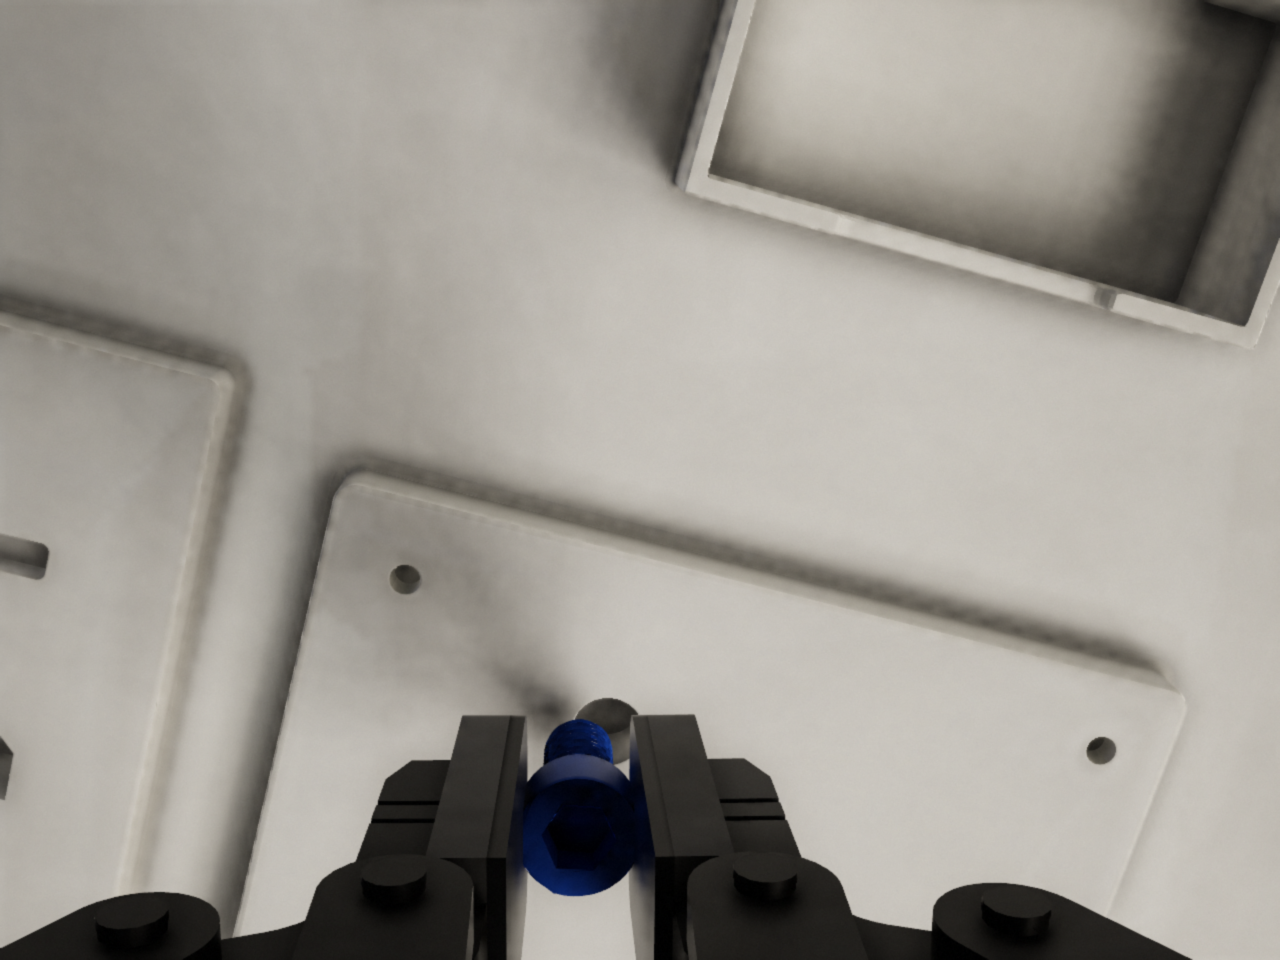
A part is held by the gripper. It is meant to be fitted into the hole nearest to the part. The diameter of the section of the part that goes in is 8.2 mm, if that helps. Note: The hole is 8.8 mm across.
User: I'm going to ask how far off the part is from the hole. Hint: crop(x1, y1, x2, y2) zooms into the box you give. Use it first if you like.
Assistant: crop(450, 630, 700, 880)
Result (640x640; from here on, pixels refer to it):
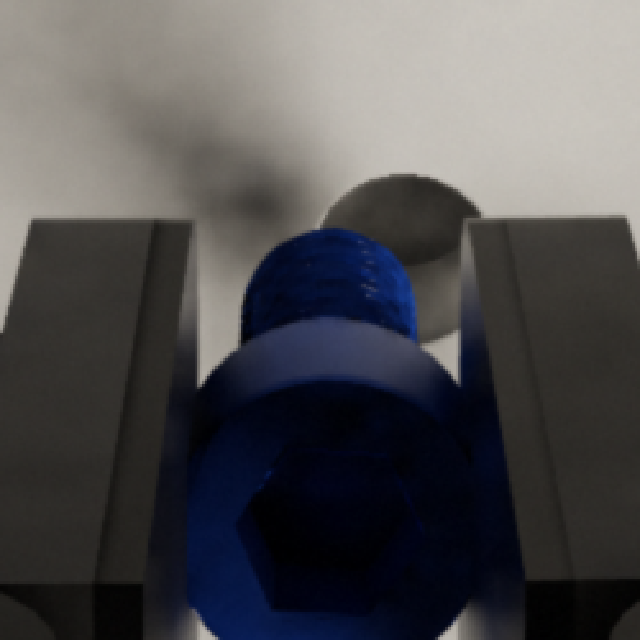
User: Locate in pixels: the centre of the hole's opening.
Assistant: (403, 261)
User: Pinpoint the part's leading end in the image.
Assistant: (329, 310)
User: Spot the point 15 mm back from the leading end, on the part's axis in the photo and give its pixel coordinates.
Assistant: (329, 419)
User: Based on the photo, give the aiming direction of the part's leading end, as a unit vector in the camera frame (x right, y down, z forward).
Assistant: [-0.04, -0.13, 0.99]
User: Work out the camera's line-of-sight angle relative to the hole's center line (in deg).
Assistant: 24
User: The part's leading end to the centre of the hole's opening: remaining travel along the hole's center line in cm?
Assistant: 0.56 cm
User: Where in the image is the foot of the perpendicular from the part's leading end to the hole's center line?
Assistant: (403, 310)
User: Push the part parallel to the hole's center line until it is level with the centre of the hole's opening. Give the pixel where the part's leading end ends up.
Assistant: (330, 261)
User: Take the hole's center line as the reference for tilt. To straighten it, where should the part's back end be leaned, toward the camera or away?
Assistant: It should be leaned away from the camera.
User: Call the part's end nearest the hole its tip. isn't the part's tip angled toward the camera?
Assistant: no
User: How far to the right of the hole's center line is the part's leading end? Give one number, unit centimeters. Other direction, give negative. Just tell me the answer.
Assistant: -0.35
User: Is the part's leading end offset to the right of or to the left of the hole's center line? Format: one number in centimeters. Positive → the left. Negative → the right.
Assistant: 0.35
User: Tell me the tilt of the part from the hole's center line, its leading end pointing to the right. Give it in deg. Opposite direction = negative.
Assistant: -1
